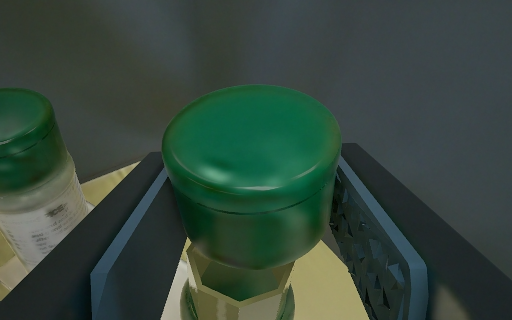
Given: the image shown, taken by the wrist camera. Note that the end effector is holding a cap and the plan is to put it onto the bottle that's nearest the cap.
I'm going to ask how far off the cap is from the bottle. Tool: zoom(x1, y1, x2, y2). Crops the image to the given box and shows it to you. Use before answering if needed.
zoom(130, 20, 430, 320)
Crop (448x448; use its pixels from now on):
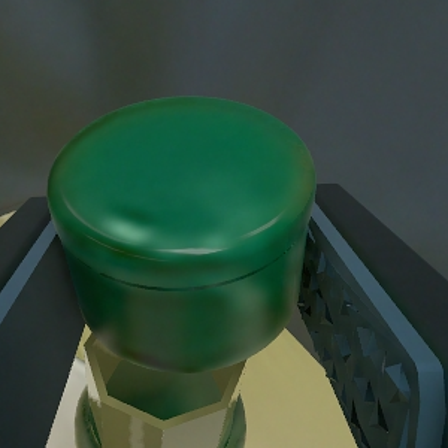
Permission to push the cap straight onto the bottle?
No. Tilt the cap's tail end 7° right, pivoting on its leading end. Move the cap 2 mm left and 2 mm closer to the camera. Then slide it straight on.
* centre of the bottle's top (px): [166, 349]
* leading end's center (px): [188, 278]
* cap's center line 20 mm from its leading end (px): [181, 179]
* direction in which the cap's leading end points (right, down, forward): [0.05, 0.75, 0.66]
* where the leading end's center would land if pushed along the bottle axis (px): [181, 339]
